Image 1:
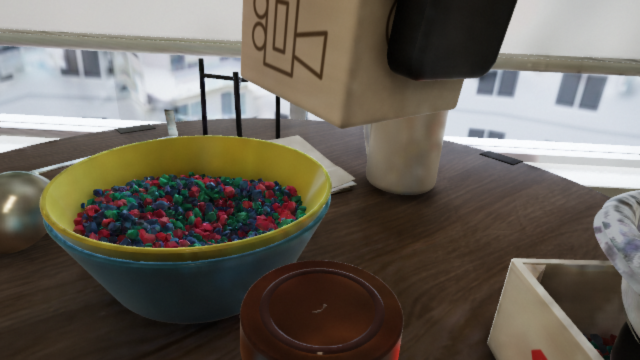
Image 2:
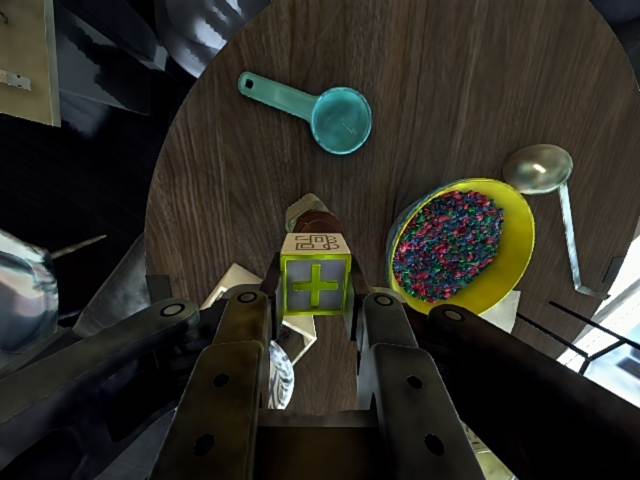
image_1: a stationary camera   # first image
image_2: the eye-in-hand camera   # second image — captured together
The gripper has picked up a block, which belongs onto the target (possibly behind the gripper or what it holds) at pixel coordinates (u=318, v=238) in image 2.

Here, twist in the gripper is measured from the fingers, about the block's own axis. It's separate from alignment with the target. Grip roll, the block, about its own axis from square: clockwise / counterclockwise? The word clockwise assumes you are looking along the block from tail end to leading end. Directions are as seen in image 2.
Counterclockwise

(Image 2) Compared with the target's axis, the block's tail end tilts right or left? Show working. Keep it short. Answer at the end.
Leading end at [313, 258]
30 mm back along its center line: [314, 286]
If it were straight, that would be at [321, 286]
The difference has a component of 6.8 px left
At about 2.41 px/mm, that's 6.8 / 2.41 = 2.8 mm
Its tail end leans asin(2.8 / 30) = 5° that way, so its leading end points right
So: Left

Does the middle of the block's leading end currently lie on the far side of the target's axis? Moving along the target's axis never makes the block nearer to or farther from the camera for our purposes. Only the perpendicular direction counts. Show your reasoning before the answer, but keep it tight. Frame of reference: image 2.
Image 2: leading end at [313, 258], target at [318, 238]
Image 1: leading end at [347, 94], target at [322, 304]
Let g be the gap along the axis, d the offset away from image 2's camera, and s the offset to the right in image 2
s ≈ -7.5 mm
In image 2 it looks 9.0 mm out along the axis: 0.32 g + 0.94 d + 0.06 s = 9.0
In image 1 it looks 37.6 mm out along the axis: 0.76 g + 0.58 d + 0.3 s = 37.6
Solving: g = 60.5 mm, d = -10.5 mm
So: No

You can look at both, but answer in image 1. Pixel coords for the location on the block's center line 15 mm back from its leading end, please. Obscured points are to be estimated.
[360, 7]

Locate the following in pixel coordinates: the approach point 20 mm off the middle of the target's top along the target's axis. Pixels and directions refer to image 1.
[327, 242]

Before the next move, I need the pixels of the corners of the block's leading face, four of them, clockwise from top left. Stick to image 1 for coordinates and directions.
[238, 78], [351, 71], [457, 110], [339, 132]

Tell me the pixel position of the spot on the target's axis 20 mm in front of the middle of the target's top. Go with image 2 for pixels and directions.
[322, 246]

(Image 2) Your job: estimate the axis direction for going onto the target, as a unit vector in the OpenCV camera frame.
[-0.14, -0.30, 0.94]

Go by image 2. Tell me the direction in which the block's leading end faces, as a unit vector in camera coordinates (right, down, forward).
[-0.04, -0.31, 0.95]

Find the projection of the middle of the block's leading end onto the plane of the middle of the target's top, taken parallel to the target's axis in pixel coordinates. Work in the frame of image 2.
[305, 229]

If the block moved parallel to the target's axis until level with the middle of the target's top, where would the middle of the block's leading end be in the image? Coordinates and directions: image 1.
[327, 340]
